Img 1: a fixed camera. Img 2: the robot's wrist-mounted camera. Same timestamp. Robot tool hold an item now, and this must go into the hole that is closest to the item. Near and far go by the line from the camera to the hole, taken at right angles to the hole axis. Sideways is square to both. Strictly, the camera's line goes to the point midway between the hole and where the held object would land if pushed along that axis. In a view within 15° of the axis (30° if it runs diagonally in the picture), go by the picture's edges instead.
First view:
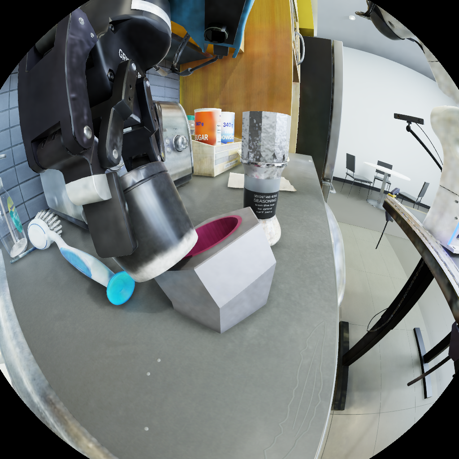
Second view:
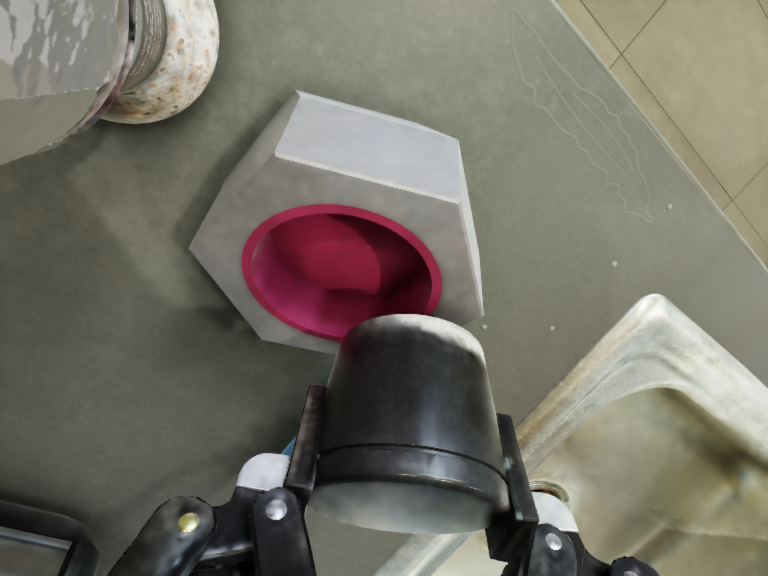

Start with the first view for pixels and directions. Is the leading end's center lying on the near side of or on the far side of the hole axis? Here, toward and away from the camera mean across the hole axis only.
Near side
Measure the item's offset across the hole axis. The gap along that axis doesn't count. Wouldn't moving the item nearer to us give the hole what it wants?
No
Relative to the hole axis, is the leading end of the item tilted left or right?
Right
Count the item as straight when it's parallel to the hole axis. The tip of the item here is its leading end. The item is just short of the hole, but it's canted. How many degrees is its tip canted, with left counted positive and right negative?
-3°
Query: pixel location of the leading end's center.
(165, 257)
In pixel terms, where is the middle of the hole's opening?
(203, 235)
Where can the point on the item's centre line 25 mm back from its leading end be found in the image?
(143, 224)
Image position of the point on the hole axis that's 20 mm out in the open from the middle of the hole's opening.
(190, 212)
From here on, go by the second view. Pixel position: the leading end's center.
(410, 353)
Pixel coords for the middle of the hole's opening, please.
(341, 284)
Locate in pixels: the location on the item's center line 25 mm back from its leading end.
(406, 421)
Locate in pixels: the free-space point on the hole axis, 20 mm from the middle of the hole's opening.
(331, 335)
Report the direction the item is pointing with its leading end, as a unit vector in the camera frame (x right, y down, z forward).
[0.10, -0.77, 0.63]
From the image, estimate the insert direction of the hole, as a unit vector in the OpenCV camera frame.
[0.09, -0.74, 0.67]
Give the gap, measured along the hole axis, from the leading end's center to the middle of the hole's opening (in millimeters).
6.1 mm
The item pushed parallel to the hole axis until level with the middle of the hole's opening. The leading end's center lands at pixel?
(411, 339)
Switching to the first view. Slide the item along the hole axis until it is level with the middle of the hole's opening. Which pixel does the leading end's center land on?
(170, 264)
